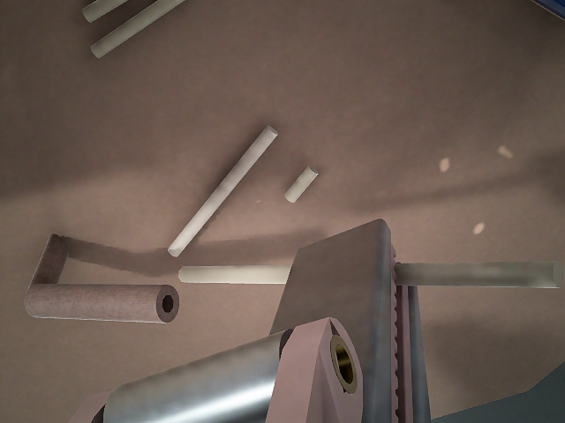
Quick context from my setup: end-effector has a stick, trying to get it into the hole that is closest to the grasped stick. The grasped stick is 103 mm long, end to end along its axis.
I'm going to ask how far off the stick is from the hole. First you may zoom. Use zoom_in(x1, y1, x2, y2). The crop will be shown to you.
zoom_in(120, 200, 330, 410)
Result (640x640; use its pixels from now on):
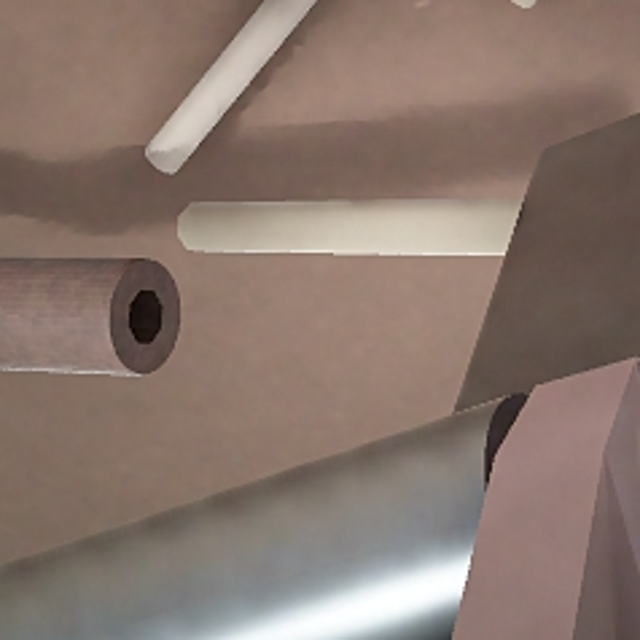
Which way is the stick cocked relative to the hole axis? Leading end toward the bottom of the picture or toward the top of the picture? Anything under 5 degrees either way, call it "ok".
ok
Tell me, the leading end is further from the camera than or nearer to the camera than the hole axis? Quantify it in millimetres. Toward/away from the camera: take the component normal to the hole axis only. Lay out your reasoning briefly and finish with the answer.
Leading end at (197, 226), hole at (145, 316)
Gap along the axis ≈ 10.0 mm
Pushed straight in, it lands at (110, 227)
Its miss has a component of 38.3 px nearer to the camera
Scale that way ≈ 6.76 px/mm
Offset = 38.3 / 6.76 = 5.7 mm
Answer: 5.7 mm nearer
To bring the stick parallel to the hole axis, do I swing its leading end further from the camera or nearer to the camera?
nearer
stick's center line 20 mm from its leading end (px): (337, 226)
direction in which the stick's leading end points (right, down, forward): [-0.69, 0.07, 0.72]
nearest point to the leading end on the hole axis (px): (231, 318)
